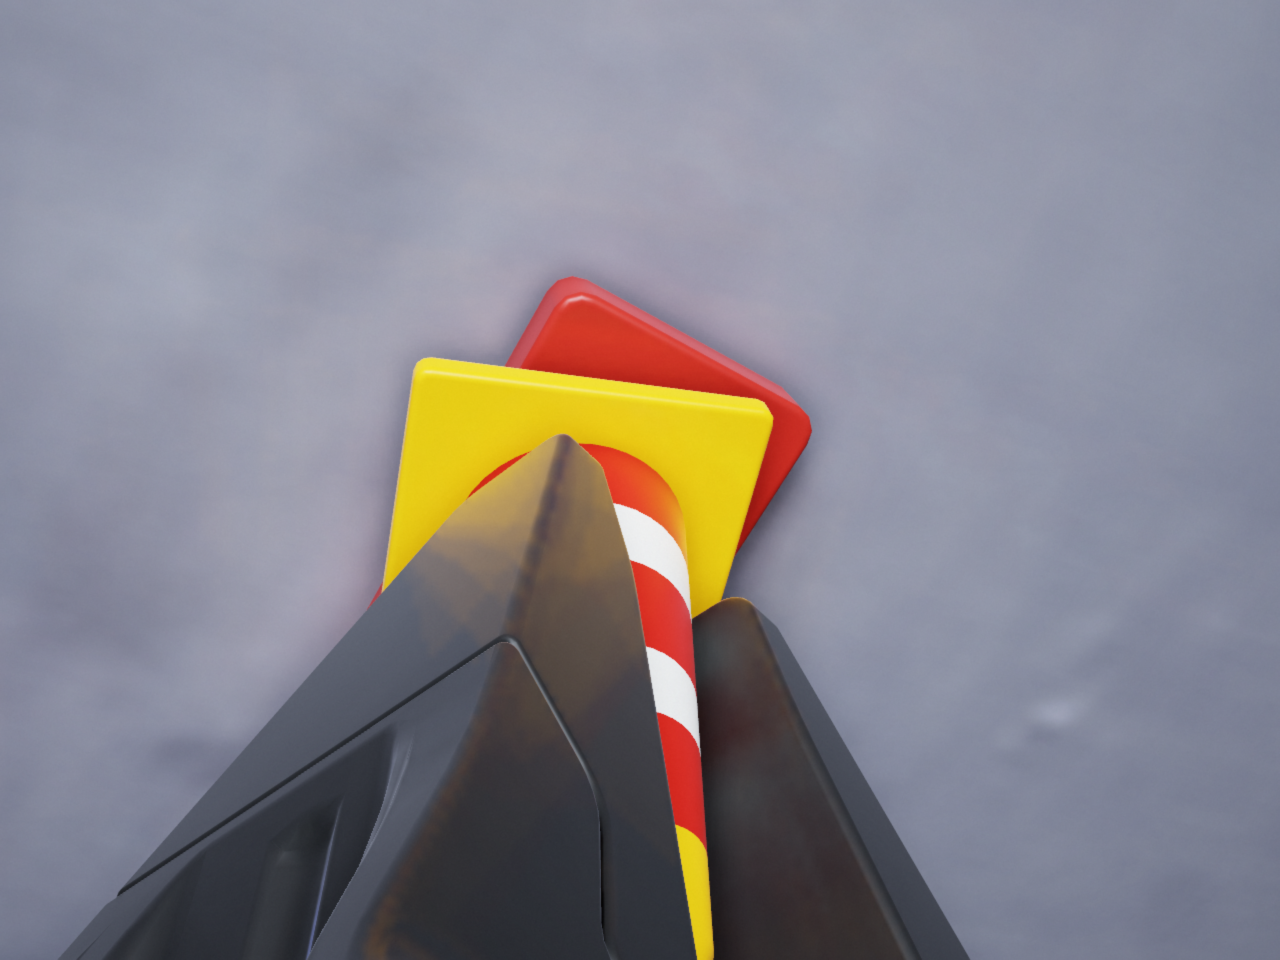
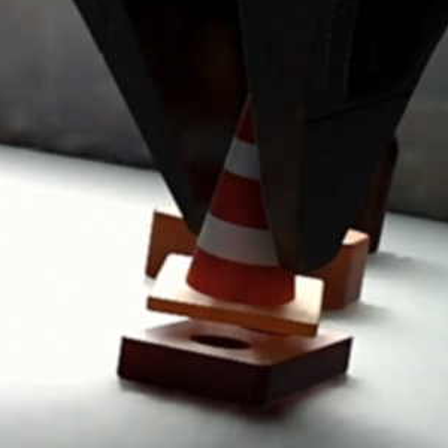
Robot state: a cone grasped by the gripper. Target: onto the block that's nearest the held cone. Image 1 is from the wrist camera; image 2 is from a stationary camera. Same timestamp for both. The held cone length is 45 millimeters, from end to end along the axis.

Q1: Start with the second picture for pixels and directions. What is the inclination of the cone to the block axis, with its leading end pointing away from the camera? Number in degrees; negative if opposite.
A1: +8
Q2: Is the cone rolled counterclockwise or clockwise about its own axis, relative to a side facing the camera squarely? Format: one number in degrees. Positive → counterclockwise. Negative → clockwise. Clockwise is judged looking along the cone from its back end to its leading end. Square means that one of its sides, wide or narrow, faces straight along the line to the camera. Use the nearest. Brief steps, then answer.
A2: Across its leading end, its midline runs from (155, 287) to (319, 315)
Square to the camera, that would run from (155, 288) to (319, 315)
So it's rolled about 2° clockwise
Answer: -2
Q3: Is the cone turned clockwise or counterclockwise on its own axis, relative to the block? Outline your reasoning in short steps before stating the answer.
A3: Across its leading end, its midline runs from (155, 287) to (319, 315)
Matched to the block, that would run from (164, 281) to (314, 322)
So it's rolled about 19° counterclockwise
Answer: counterclockwise
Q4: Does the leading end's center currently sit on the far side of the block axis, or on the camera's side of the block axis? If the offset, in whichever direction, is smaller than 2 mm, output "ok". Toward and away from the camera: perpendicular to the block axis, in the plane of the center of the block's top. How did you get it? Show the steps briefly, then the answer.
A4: The second picture: leading end at (238, 302), block at (245, 334)
The first picture: leading end at (565, 530), block at (573, 565)
Let g be the gap along the axis, d the offset away from the second picture's camera, and s the offset to the right in the second picture
s ≈ -2.0 mm
In the second picture it looks 5.4 mm out along the axis: 0.98 g + 0.18 d = 5.4
In the first picture it looks -2.9 mm out along the axis: 0.45 g - 0.83 d + 0.34 s = -2.9
Solving: g = 4.6 mm, d = 5.1 mm
Answer: far side
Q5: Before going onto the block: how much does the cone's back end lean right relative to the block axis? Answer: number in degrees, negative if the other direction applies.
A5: +1
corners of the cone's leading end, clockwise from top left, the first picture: (415, 353), (770, 398), (688, 677), (372, 655)
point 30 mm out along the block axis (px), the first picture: (630, 765)
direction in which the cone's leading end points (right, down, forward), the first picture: [-0.17, -0.49, 0.85]
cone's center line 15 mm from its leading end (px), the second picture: (252, 219)
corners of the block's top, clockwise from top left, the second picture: (116, 334), (225, 307), (356, 334), (268, 367)
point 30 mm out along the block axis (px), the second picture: (271, 160)
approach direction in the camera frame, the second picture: [-0.17, 0.98, 0.11]
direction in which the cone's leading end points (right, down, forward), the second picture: [-0.21, 0.95, 0.24]
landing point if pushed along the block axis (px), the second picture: (234, 327)
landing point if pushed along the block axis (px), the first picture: (559, 508)
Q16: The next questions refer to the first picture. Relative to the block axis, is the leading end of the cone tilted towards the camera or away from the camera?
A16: towards
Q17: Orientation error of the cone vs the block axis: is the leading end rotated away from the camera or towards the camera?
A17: towards
